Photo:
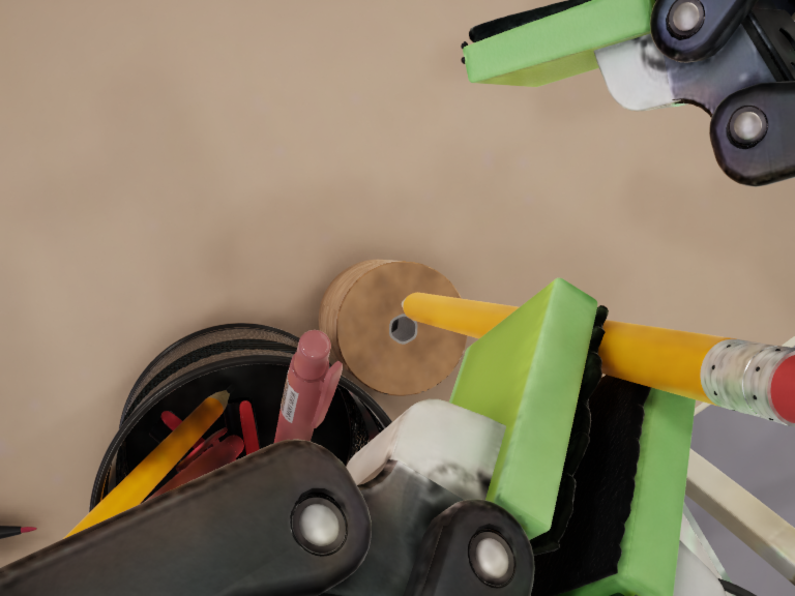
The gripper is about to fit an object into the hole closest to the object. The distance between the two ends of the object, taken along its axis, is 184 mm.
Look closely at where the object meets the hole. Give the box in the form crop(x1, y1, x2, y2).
crop(310, 220, 470, 380)
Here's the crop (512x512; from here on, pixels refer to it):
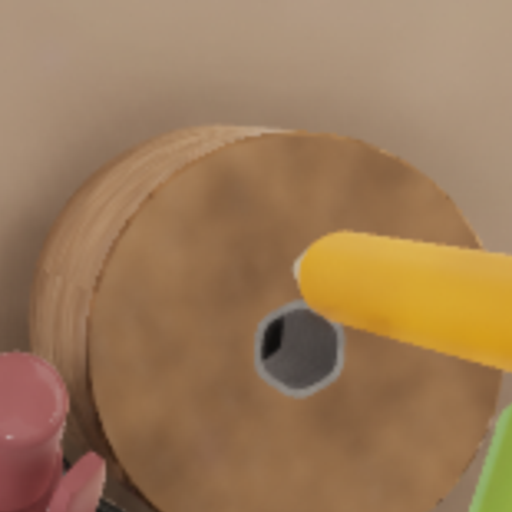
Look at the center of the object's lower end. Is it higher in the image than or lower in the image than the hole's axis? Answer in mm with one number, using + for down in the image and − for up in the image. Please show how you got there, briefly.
Leading end at (295, 267), hole at (299, 349)
Gap along the axis ≈ 34.7 mm
Pushed straight in, it lands at (218, 245)
Its miss has a component of 104.5 px up in the image
Scale that way ≈ 10.1 px/mm
Offset = 104.5 / 10.1 = 10.3 mm
=> -10.3
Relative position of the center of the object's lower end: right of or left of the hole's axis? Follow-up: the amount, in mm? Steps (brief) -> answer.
Leading end at (295, 267), hole at (299, 349)
Gap along the axis ≈ 34.7 mm
Pushed straight in, it lands at (218, 245)
Its miss has a component of 80.8 px left
Scale that way ≈ 9.84 px/mm
Offset = 80.8 / 9.84 = 8.2 mm
=> left, 8.2 mm
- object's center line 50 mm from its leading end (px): (441, 297)
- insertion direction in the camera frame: [-0.21, -0.05, 0.98]
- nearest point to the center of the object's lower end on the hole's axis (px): (386, 383)
